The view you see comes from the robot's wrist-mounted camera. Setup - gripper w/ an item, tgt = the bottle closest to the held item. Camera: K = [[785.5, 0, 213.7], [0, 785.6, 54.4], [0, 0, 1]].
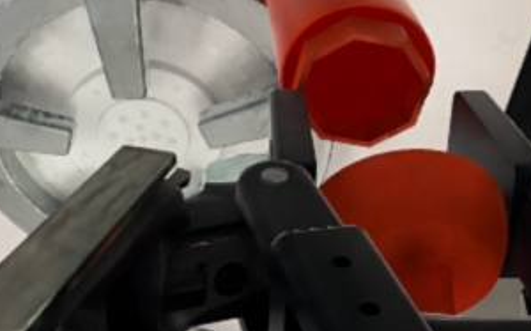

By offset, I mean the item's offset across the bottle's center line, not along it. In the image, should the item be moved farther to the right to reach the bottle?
No

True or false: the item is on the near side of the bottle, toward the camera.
False

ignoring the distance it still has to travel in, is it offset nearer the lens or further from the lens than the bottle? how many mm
further from the lens, 4.9 mm

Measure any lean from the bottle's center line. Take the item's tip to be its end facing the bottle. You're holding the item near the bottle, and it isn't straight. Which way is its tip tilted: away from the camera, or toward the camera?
toward
